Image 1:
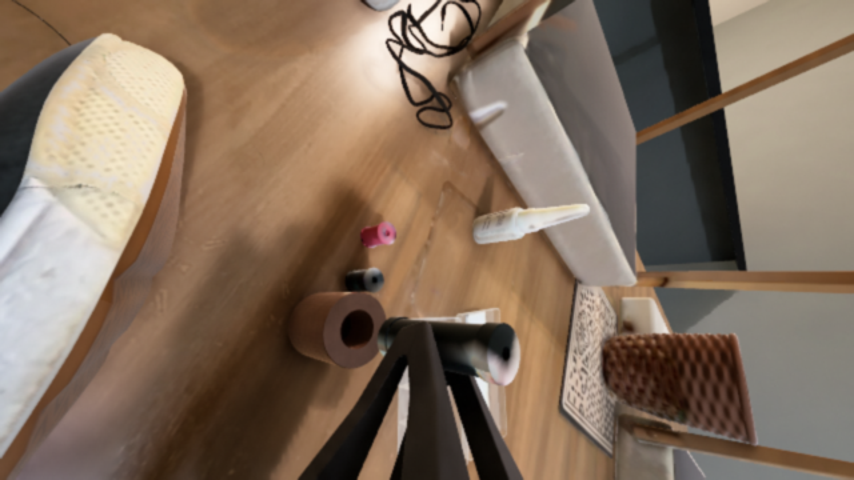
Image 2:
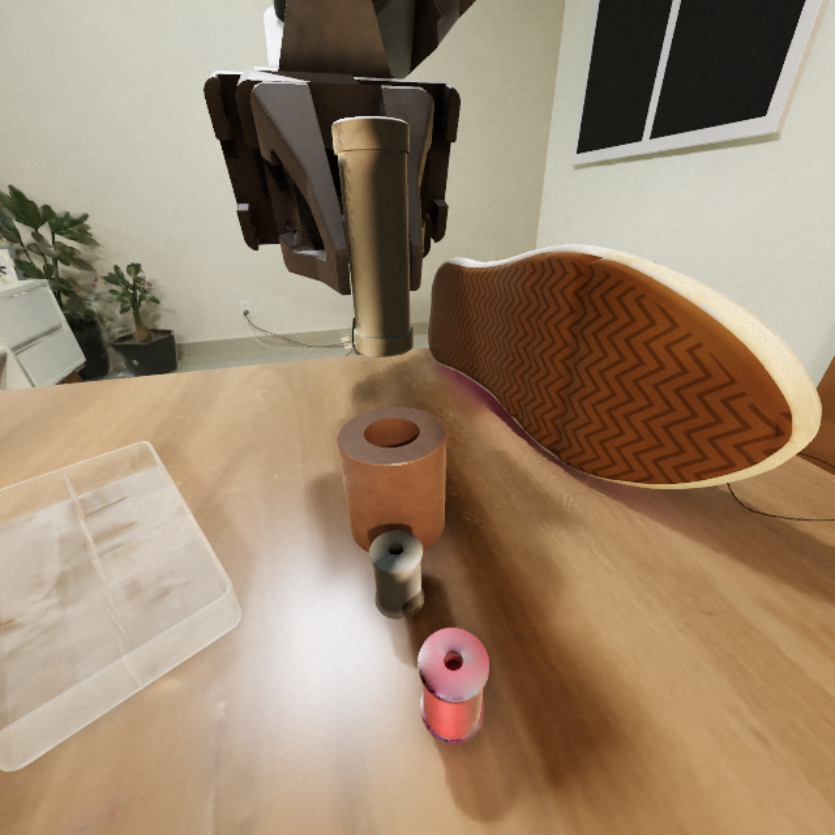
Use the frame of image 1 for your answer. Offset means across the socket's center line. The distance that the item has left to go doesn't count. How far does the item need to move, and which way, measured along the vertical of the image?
2 mm toward the top
